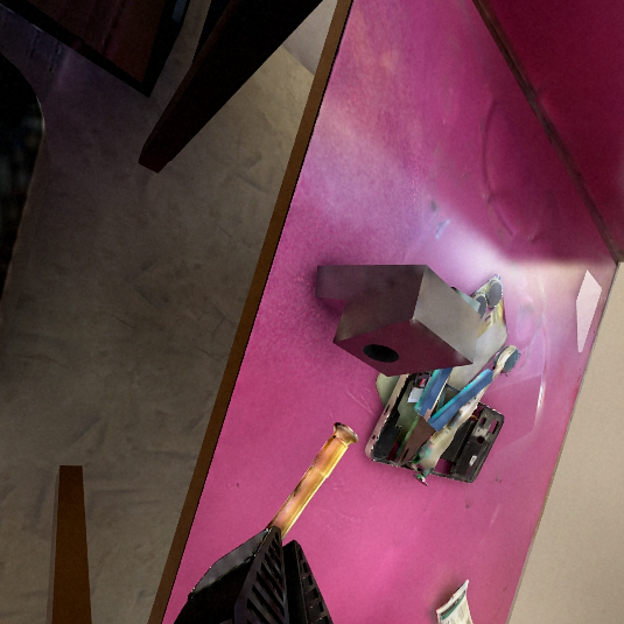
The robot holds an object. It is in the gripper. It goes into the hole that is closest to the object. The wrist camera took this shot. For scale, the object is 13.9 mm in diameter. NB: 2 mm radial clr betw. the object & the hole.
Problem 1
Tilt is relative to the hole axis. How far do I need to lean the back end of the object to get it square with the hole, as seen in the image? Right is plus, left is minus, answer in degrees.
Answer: 18.3°
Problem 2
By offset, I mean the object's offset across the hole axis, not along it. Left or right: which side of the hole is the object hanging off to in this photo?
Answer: left
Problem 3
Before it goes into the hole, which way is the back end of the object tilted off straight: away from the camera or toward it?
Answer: The back end is tilted 5.9° toward the camera.
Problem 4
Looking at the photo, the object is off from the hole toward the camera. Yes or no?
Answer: No
